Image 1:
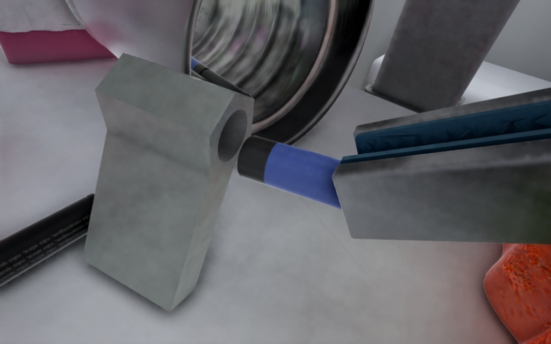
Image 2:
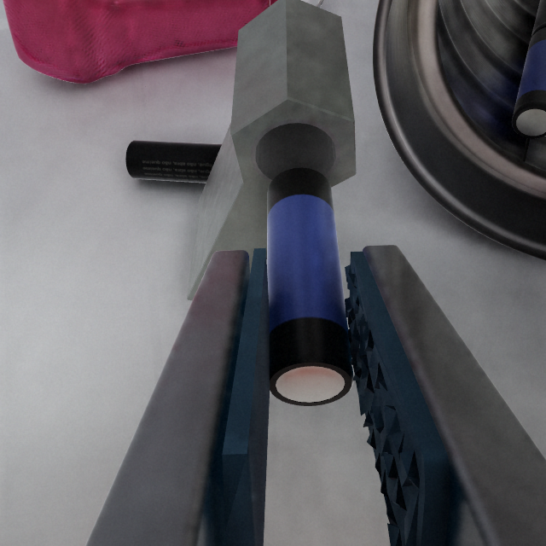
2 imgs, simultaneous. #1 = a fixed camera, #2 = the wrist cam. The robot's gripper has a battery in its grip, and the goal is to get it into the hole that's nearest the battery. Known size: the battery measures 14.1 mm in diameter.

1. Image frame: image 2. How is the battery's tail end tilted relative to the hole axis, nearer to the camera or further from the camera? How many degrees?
5.8° nearer
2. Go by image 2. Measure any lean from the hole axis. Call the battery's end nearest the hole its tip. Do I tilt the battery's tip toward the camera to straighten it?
Yes.
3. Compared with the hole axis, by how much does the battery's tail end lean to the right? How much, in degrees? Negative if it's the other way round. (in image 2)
+0.9
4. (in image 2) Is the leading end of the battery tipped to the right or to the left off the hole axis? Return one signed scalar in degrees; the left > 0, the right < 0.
+0.9
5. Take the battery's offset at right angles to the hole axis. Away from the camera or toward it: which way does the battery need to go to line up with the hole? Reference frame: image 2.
toward
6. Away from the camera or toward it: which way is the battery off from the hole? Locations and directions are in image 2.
away
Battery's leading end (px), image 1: (243, 154)
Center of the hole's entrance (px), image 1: (233, 136)
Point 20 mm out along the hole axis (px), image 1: (290, 159)
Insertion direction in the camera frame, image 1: [-0.90, -0.38, 0.23]
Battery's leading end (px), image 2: (299, 188)
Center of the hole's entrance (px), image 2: (295, 155)
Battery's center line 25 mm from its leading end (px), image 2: (303, 270)
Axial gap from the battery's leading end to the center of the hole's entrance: 4 mm
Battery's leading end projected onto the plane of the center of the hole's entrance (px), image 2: (298, 175)
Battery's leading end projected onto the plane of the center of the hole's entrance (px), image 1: (233, 150)
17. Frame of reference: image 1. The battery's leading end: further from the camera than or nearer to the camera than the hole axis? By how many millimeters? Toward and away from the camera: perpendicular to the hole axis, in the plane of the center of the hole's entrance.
4 mm further
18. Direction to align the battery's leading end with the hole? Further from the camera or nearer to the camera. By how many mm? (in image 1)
4 mm nearer
